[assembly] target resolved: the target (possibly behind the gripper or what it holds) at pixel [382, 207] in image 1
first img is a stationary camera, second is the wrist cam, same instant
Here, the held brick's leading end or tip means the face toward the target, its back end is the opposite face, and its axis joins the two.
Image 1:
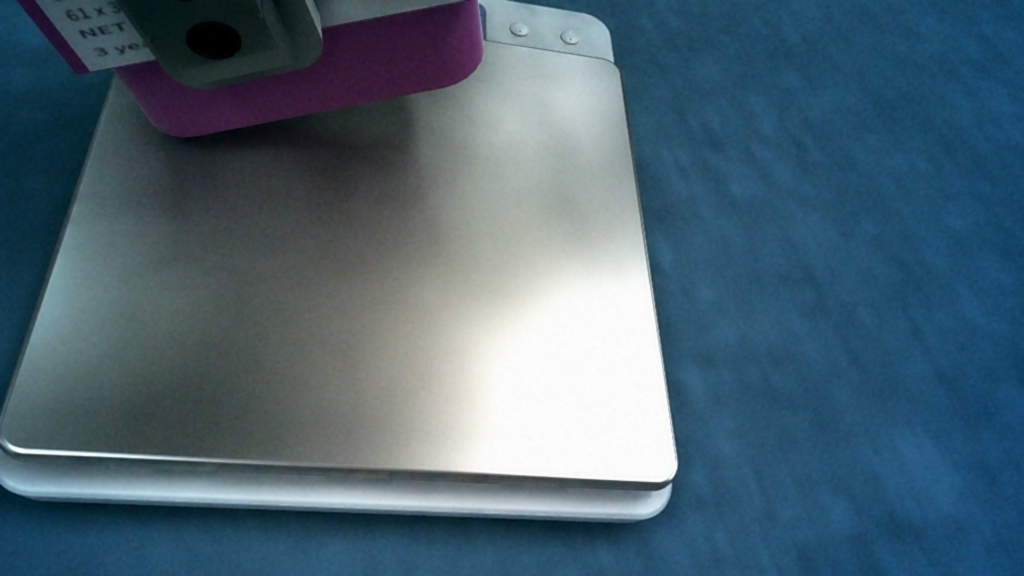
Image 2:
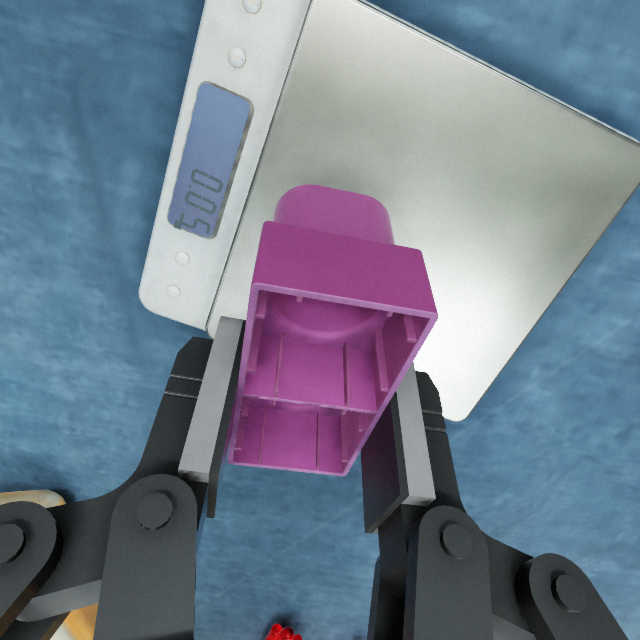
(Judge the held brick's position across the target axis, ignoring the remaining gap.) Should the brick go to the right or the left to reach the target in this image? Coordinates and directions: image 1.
The right
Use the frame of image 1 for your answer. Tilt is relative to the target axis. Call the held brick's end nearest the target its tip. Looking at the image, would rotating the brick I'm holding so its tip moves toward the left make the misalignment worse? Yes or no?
No
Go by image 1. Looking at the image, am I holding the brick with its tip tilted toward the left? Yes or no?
No
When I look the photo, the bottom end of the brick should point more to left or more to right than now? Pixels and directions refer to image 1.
left
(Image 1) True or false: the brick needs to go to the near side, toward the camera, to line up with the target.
True
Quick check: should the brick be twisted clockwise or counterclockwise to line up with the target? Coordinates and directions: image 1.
clockwise
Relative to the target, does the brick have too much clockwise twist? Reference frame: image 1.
No.
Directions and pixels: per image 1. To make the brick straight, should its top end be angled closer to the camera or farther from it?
It should be angled farther from the camera.
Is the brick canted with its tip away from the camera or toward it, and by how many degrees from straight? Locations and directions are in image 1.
Tip away from the camera, 6°
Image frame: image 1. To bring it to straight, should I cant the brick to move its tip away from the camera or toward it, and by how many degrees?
Tip toward the camera, 6°
